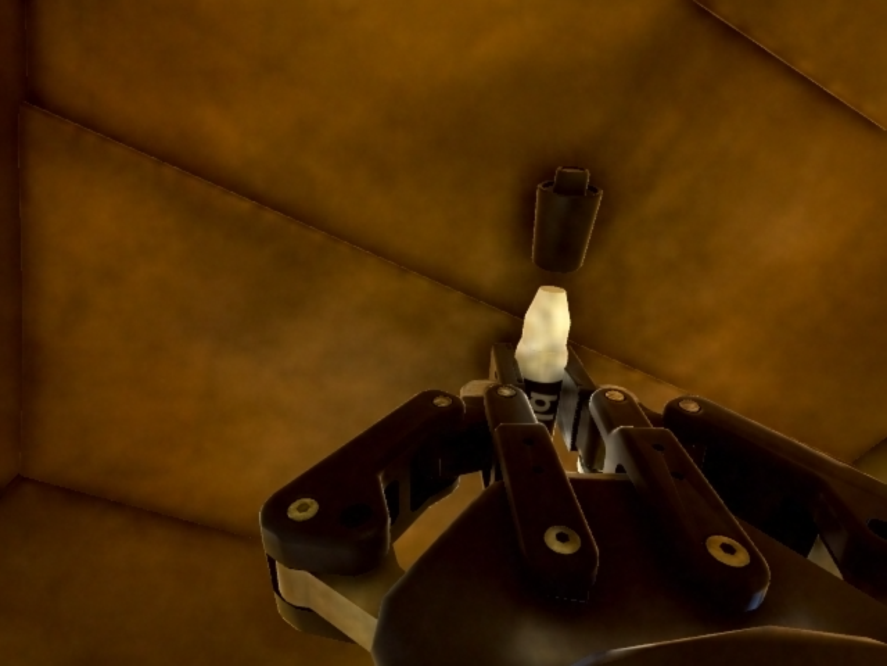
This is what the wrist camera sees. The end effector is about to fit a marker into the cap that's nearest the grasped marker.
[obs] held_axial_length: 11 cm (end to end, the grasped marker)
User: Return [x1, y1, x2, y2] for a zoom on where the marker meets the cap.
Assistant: [450, 220, 640, 410]
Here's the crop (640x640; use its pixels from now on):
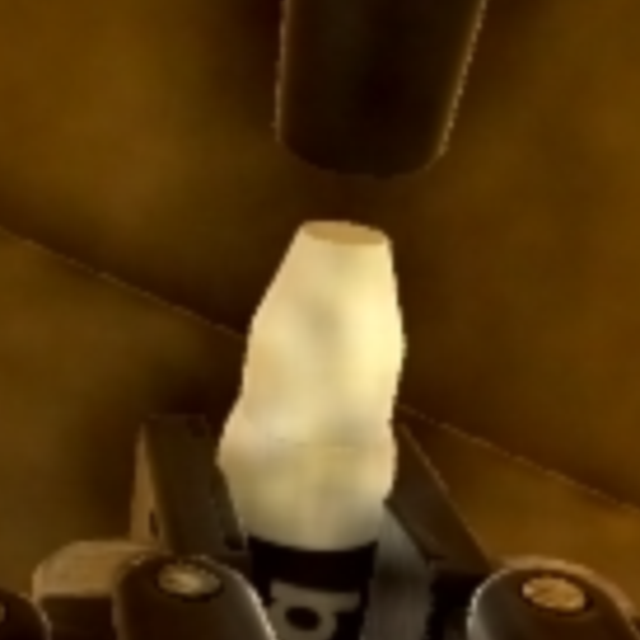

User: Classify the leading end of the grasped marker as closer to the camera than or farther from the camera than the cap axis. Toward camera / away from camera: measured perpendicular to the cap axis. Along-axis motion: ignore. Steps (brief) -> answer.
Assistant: Leading end at x=344, y=233, cap at x=358, y=140
Gap along the axis ≈ 7.9 mm
Pushed straight in, it lands at x=358, y=154
Its miss has a component of 14.7 px closer to the camera
Scale that way ≈ 4.28 px/mm
Offset = 14.7 / 4.28 = 3.4 mm
Answer: closer

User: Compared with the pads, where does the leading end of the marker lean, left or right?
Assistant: right

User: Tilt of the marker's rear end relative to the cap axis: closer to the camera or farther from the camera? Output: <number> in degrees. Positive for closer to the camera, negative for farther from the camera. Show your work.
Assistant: Leading end at x=344, y=233
30 mm back along its center line: x=295, y=521
If it were straight, that would be at x=297, y=493
The difference has a component of 32.6 px closer to the camera
At about 5.74 px/mm, that's 32.6 / 5.74 = 5.7 mm
Its rear end leans asin(5.7 / 30) = 11° that way, so its leading end points farther from the camera
Answer: 11
